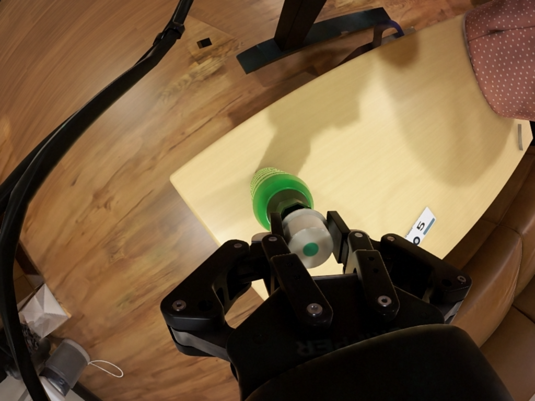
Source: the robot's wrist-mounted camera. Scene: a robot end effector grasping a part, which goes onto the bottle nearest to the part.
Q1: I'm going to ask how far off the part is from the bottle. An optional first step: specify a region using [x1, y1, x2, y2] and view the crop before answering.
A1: [240, 170, 340, 270]
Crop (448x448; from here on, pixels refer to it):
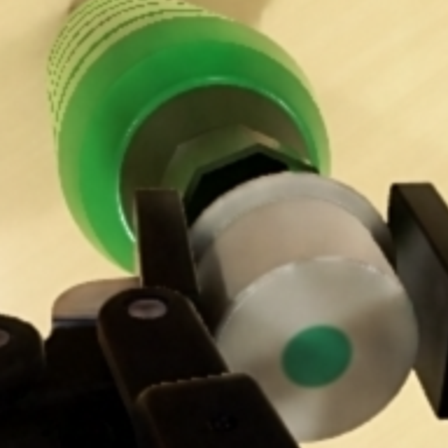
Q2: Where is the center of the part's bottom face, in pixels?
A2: [284, 278]
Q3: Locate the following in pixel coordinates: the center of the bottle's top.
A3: [254, 229]
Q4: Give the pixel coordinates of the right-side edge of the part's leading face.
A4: [394, 274]
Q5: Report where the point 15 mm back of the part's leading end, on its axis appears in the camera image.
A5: [305, 326]
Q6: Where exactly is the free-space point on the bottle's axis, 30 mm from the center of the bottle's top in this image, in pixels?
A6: [300, 286]
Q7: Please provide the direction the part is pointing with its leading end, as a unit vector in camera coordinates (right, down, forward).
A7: [-0.06, -0.34, 0.94]
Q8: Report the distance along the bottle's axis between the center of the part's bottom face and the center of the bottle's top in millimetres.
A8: 14 mm
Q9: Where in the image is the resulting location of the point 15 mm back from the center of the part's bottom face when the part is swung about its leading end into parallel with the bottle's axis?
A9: [309, 310]
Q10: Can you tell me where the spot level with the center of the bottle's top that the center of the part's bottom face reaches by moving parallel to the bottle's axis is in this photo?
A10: [264, 252]
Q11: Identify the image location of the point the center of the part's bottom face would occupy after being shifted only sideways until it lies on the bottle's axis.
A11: [273, 253]
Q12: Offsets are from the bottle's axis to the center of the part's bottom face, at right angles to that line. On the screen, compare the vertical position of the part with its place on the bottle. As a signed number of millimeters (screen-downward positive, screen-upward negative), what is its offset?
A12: +4 mm
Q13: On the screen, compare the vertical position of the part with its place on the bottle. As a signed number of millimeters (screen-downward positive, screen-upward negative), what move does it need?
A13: -4 mm
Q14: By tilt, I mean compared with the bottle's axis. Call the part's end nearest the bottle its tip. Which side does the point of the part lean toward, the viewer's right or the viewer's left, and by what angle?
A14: The viewer's right, 2°
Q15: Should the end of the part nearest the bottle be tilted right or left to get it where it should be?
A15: left
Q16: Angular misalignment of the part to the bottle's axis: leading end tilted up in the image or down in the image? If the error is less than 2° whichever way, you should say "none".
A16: Up
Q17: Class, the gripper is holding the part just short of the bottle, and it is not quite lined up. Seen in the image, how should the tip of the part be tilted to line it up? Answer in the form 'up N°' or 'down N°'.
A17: down 9°
